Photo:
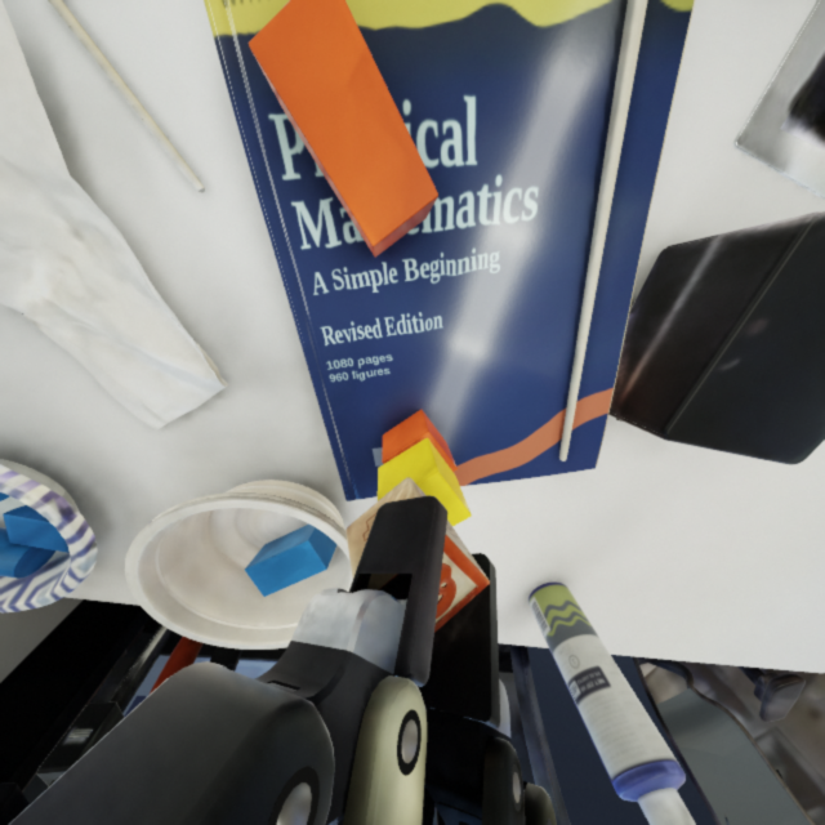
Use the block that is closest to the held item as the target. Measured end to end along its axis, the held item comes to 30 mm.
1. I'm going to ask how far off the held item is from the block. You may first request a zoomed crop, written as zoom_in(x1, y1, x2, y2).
zoom_in(190, 390, 470, 670)
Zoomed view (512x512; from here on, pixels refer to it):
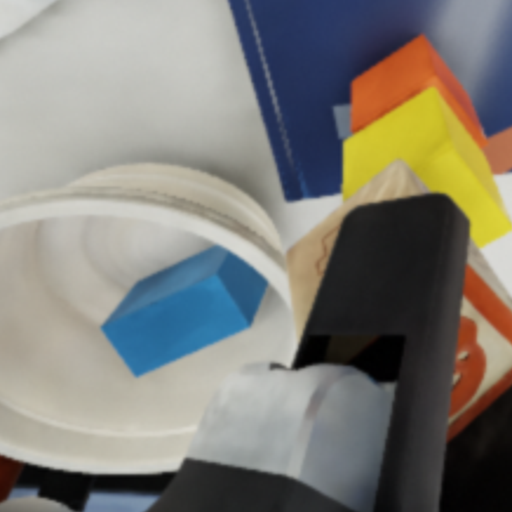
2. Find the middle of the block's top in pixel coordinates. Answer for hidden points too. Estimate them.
[430, 224]
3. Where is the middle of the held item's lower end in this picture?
[382, 243]
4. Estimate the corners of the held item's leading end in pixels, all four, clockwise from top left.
[280, 252], [398, 153], [471, 235], [368, 324]
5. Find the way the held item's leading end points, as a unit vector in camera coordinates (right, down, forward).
[-0.32, -0.29, 0.90]
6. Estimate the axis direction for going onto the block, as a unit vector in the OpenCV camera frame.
[-0.09, -0.39, 0.92]
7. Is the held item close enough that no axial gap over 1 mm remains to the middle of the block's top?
No
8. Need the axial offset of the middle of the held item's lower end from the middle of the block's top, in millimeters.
9.2 mm
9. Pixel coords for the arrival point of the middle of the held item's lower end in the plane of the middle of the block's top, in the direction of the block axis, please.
[380, 212]
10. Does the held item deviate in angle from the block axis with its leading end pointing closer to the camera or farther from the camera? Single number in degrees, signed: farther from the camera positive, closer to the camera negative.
4
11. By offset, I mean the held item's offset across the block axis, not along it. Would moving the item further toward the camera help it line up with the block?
No
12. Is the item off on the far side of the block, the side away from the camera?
No
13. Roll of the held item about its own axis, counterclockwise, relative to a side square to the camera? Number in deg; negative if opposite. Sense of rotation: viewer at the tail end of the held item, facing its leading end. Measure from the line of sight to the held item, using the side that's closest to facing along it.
18
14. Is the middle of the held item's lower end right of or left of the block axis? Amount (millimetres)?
Left, 11.1 mm
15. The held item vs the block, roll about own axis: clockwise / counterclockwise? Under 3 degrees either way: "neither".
neither
